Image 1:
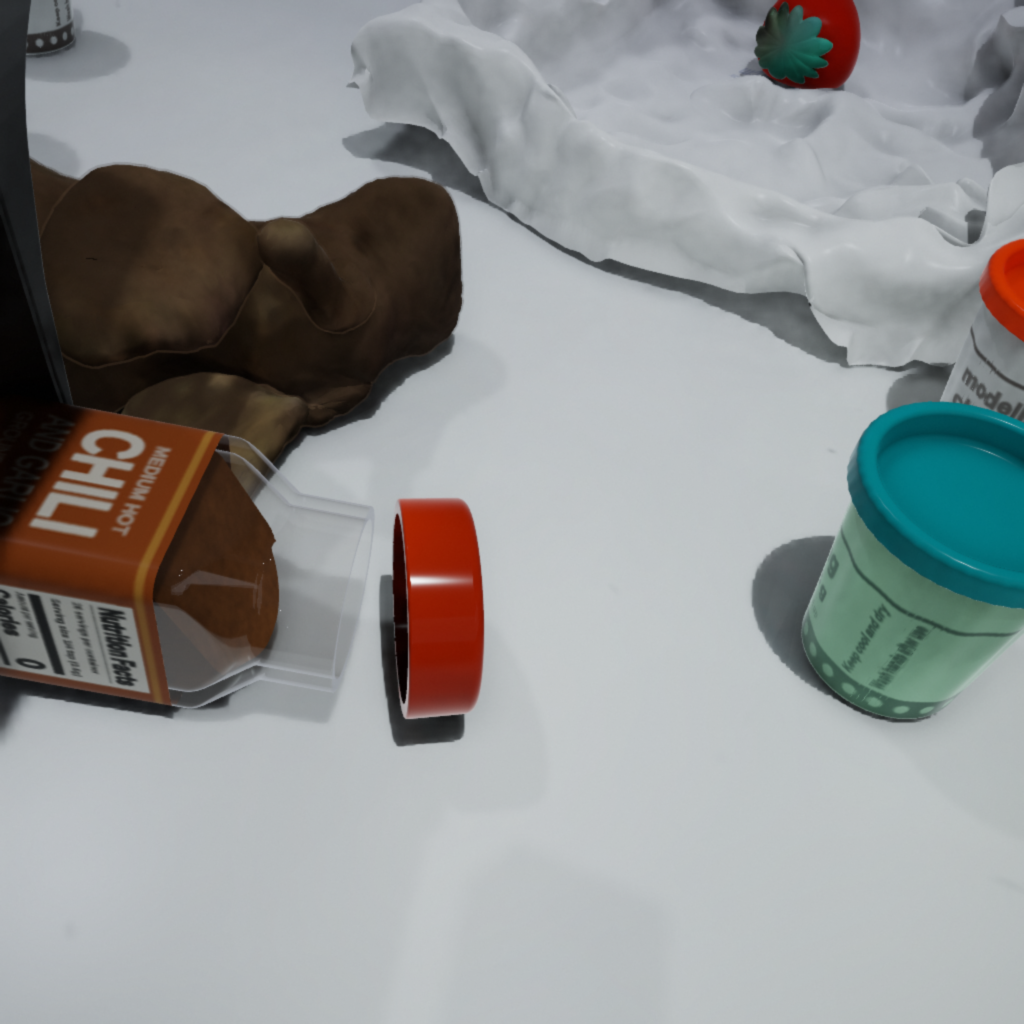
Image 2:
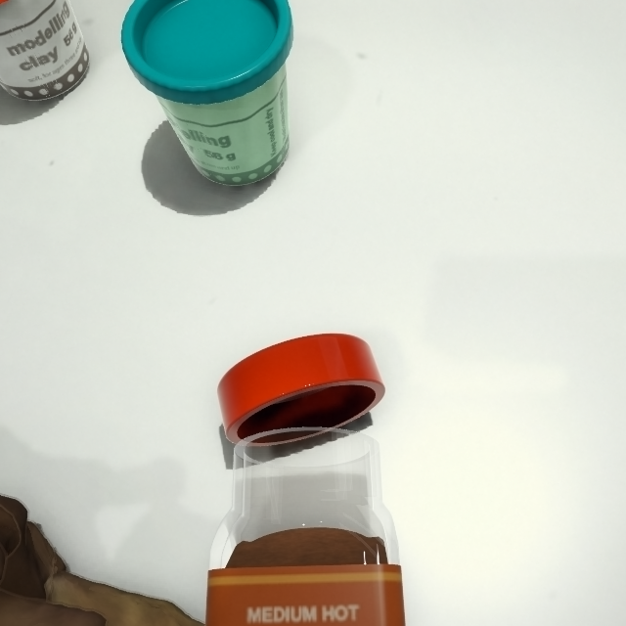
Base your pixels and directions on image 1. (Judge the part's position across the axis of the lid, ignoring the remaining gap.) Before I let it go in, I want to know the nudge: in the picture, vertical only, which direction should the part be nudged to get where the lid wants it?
Down
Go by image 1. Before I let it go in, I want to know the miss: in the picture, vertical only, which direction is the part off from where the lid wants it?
Up
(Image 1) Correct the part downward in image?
Yes
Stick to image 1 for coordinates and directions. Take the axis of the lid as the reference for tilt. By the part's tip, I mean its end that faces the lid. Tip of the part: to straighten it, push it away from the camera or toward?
Away
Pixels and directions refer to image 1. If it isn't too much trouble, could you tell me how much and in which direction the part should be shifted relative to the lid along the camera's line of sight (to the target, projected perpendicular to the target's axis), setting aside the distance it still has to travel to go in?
1.1 mm toward the camera
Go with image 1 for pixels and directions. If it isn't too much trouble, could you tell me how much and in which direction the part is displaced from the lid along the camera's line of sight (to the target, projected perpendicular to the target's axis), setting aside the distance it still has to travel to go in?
1.1 mm away from the camera
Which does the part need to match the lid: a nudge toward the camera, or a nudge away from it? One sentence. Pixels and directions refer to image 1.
It needs a nudge toward the camera.
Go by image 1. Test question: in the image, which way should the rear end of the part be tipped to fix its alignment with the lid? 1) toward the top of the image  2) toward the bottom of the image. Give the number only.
2
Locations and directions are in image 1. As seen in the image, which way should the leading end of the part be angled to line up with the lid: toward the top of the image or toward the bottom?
top
